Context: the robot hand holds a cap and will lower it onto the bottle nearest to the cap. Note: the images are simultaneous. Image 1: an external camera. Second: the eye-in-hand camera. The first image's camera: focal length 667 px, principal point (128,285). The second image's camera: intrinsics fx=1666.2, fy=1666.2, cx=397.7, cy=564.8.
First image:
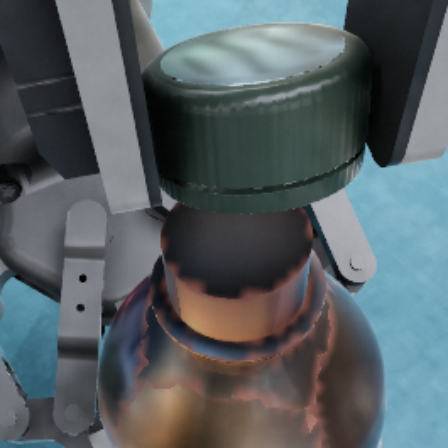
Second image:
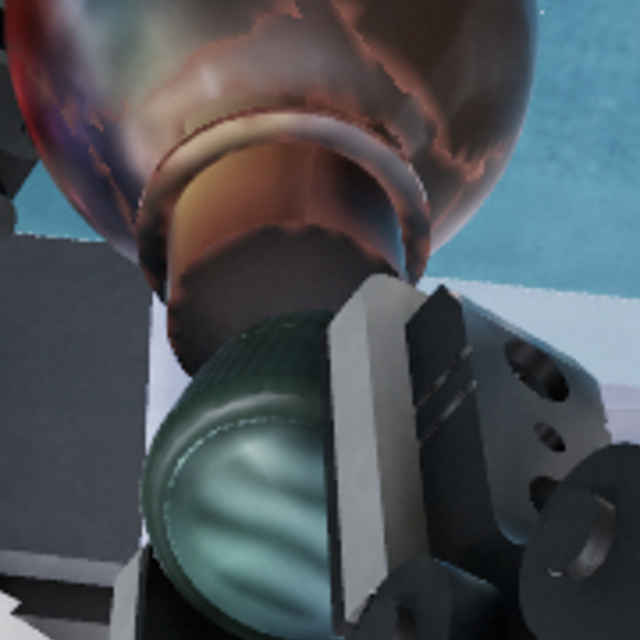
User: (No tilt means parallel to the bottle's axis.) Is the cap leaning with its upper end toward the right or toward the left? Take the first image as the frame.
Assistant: Its upper end is leaning toward the left.
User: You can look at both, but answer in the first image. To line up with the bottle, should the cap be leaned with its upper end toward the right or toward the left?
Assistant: Its upper end should be leaned toward the right.
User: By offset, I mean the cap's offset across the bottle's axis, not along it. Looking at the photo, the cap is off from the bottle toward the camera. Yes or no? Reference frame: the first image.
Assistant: Yes
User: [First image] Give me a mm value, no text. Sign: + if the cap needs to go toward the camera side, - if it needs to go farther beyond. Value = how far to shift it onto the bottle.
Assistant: -2.3
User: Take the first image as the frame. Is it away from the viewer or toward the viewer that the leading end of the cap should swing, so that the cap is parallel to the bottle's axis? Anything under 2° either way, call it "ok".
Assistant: away
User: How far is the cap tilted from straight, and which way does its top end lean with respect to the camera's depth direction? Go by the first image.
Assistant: 19.9 degrees, top end away from the camera
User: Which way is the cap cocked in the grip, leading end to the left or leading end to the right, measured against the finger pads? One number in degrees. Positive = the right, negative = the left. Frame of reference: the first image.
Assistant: -0.2
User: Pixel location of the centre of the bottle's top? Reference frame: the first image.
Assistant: (235,235)
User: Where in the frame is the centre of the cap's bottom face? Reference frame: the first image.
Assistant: (256,163)
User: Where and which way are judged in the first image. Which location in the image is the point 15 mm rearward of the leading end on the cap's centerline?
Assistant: (250,57)
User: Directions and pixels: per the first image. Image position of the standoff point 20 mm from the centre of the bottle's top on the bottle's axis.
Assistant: (234,148)
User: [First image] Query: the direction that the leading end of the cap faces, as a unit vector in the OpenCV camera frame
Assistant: [0.16, 0.80, 0.57]
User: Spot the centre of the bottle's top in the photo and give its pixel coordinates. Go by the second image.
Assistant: (289,324)
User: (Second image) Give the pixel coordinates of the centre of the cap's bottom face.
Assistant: (335,445)
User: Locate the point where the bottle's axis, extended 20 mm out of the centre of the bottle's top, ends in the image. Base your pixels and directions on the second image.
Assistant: (294,457)
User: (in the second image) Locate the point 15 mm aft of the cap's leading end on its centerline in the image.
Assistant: (294,530)
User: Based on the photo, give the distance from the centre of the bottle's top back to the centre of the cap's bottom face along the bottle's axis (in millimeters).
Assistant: 19.1 mm
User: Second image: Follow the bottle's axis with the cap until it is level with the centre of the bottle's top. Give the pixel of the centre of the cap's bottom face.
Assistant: (326,319)
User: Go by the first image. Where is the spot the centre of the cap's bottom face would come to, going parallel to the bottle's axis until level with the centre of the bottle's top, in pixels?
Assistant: (254,245)
